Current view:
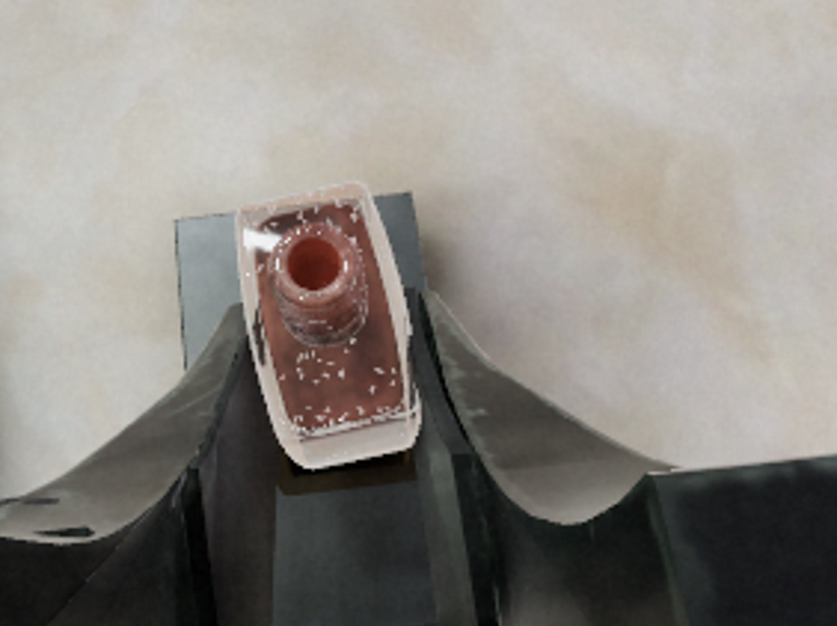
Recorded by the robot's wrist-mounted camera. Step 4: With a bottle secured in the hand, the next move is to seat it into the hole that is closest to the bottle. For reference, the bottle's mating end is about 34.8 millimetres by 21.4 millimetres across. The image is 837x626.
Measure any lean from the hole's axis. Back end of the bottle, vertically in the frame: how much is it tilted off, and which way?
3.1°, up
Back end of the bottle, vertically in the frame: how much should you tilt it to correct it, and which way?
3.1°, down
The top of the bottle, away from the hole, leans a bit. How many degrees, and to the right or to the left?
3.3° to the left
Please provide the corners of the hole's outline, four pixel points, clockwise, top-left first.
[258, 272], [390, 256], [419, 461], [280, 478]
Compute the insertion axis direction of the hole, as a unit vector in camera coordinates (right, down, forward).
[0.02, 0.34, 0.94]
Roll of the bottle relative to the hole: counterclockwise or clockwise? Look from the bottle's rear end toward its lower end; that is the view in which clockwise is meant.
counterclockwise
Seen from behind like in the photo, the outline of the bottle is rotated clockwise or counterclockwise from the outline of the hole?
counterclockwise
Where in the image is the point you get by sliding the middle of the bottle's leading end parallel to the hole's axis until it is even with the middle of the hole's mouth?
[339, 375]
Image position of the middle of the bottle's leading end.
[339, 364]
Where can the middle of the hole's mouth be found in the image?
[336, 364]
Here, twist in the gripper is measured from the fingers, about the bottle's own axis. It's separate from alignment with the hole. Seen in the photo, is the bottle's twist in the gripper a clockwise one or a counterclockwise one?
It's a counterclockwise twist.
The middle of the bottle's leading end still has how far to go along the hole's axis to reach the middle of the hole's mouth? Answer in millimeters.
Unclear from nearly end-on: about 1 to 19 mm. A look from the side would help.
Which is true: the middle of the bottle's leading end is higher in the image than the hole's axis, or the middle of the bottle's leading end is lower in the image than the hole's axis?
lower
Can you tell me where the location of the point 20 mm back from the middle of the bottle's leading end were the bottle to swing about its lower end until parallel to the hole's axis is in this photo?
[337, 334]
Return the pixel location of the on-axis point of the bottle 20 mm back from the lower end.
[329, 327]
